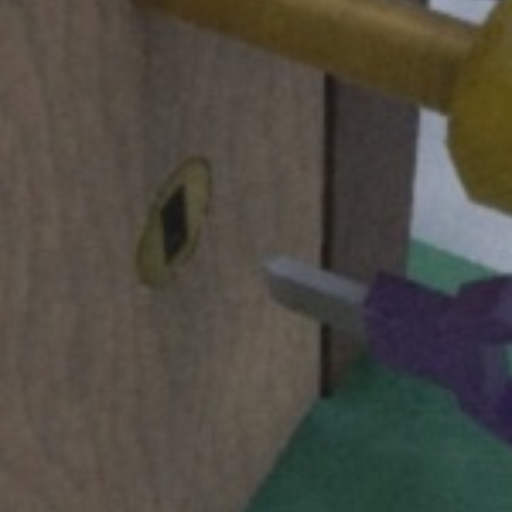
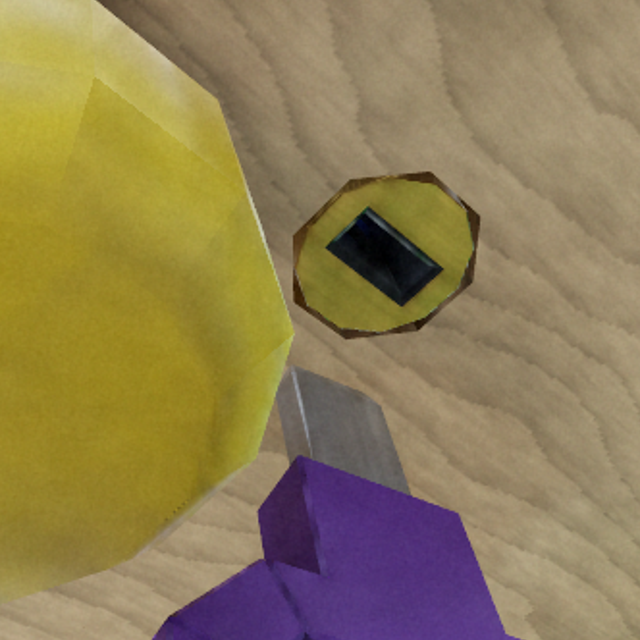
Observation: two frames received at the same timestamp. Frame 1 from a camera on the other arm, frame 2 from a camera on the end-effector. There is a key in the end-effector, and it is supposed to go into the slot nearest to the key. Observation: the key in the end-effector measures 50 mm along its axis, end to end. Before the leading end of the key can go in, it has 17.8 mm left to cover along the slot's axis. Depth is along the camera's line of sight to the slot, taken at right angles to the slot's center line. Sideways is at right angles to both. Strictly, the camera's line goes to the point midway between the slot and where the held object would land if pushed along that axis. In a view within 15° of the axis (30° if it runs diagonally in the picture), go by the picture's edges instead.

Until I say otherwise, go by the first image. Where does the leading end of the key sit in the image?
[265, 275]
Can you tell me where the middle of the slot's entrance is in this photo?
[174, 225]
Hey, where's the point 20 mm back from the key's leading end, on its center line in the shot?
[412, 329]
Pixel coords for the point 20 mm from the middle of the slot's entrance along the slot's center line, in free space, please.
[307, 280]
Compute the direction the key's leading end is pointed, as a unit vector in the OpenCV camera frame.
[-0.88, -0.33, 0.35]
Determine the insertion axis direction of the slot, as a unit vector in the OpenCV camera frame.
[-0.88, -0.38, 0.30]
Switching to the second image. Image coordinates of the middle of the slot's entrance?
[384, 259]
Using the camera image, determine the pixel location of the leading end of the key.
[324, 383]
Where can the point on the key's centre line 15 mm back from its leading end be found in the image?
[358, 509]
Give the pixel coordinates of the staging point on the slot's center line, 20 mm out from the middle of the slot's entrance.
[447, 386]
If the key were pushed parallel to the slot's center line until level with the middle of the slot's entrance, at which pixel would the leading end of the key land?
[285, 269]
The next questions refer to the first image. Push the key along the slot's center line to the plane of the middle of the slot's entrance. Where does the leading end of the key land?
[143, 224]
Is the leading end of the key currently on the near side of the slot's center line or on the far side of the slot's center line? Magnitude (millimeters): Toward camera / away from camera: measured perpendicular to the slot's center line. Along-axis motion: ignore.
10.1 mm to the near side
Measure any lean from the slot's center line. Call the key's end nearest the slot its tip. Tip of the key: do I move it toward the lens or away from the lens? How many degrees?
Toward the lens, 3°
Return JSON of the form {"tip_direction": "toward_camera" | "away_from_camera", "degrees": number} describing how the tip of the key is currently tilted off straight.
{"tip_direction": "away_from_camera", "degrees": 3}
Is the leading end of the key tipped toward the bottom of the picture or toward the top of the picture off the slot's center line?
down
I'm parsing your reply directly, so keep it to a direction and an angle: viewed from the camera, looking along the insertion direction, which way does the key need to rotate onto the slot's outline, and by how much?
clockwise 15°
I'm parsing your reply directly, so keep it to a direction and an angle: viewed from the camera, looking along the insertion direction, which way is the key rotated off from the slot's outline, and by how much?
counterclockwise 15°
